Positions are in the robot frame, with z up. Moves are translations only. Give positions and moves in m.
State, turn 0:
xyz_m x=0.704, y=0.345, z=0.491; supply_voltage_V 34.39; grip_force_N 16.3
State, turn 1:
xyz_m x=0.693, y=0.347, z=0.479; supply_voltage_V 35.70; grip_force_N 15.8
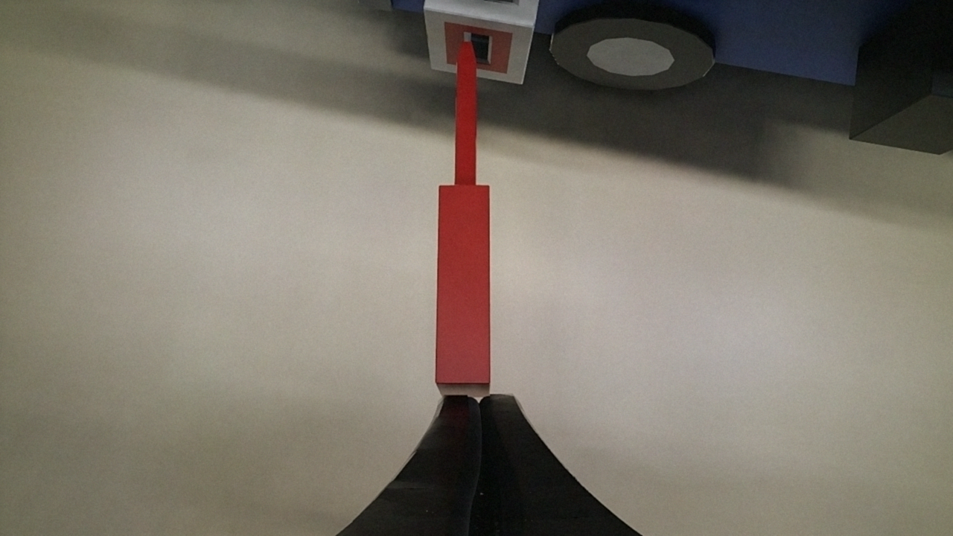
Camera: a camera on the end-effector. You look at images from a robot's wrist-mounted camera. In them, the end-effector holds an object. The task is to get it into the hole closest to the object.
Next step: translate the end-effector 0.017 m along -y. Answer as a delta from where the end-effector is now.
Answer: x=0.000, y=-0.017, z=0.000

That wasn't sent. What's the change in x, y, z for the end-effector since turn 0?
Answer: x=-0.011, y=0.002, z=-0.012

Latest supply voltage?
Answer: 35.70 V
